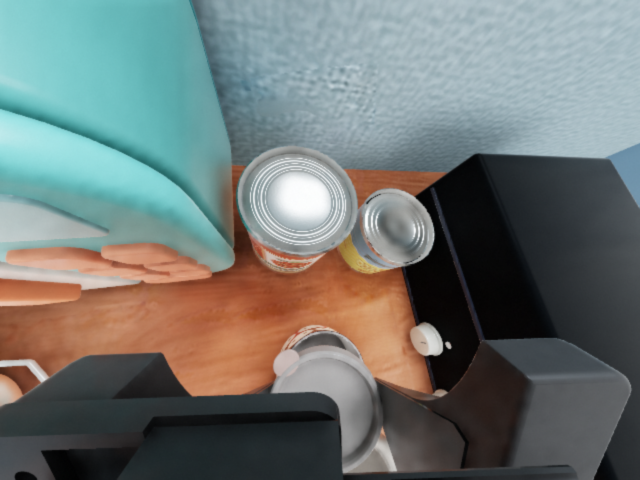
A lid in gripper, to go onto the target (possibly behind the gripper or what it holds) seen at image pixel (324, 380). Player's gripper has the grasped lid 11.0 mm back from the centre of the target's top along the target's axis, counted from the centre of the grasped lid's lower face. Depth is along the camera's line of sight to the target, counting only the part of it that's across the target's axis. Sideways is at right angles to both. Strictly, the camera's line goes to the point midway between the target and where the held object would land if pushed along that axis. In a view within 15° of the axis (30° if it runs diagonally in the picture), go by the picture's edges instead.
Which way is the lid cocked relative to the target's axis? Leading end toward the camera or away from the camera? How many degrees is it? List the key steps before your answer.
Leading end at (324, 401)
10 mm back along its center line: (325, 414)
If it were straight, that would be at (329, 409)
The difference has a component of 0.6 px away from the camera
At about 1.91 px/mm, that's 0.6 / 1.91 = 0.3 mm
Its rear end leans asin(0.3 / 10) = 2° that way, so its leading end points toward the camera
Answer: toward, 2°
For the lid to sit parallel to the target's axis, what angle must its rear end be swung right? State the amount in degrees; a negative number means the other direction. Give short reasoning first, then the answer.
Leading end at (324, 401)
10 mm back along its center line: (325, 414)
If it were straight, that would be at (329, 409)
The difference has a component of 6.0 px left
At about 1.95 px/mm, that's 6.0 / 1.95 = 3.1 mm
Its rear end leans asin(3.1 / 10) = 18° that way, so its leading end points right
Answer: +18
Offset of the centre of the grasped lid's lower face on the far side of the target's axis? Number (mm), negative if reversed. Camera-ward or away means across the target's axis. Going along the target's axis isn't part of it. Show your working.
Leading end at (324, 401), target at (324, 380)
Gap along the axis ≈ 11.0 mm
Pushed straight on, it lands at (320, 393)
Its miss has a component of 7.3 px away from the camera
Scale that way ≈ 1.58 px/mm
Offset = 7.3 / 1.58 = 4.6 mm
Answer: +4.6
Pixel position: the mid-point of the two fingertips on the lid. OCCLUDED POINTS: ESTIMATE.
(322, 385)
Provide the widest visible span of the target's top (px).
109 px
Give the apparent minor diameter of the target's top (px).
88 px
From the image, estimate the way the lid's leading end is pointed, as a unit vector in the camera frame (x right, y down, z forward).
[0.01, 0.09, 1.00]
